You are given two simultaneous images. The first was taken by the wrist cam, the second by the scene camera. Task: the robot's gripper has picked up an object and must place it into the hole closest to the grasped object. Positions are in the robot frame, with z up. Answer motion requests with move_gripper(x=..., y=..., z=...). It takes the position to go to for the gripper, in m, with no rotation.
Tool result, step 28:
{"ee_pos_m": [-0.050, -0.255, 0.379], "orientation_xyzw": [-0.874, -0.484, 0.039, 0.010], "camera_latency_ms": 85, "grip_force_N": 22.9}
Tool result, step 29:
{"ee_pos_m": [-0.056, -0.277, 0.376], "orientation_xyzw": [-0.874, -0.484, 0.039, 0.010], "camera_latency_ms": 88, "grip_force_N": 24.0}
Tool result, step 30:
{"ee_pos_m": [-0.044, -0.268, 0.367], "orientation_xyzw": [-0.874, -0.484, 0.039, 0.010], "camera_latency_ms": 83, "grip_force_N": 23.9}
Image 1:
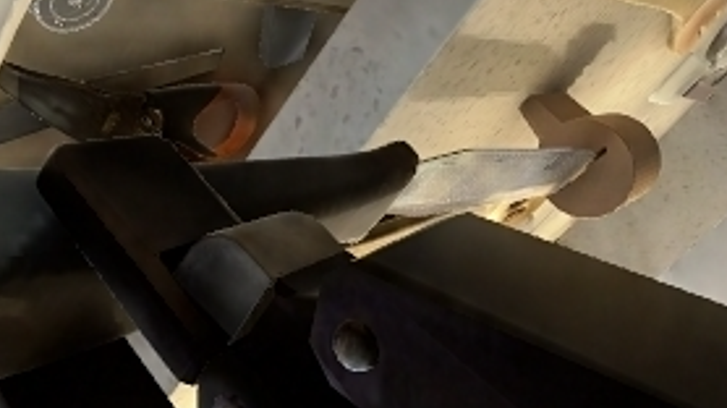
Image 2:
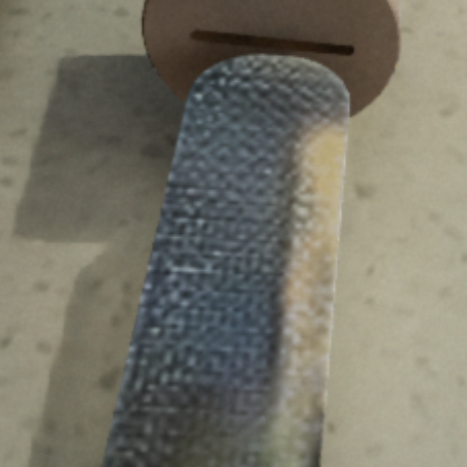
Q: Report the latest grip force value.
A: 23.9 N
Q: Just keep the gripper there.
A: move_gripper(x=-0.044, y=-0.268, z=0.367)
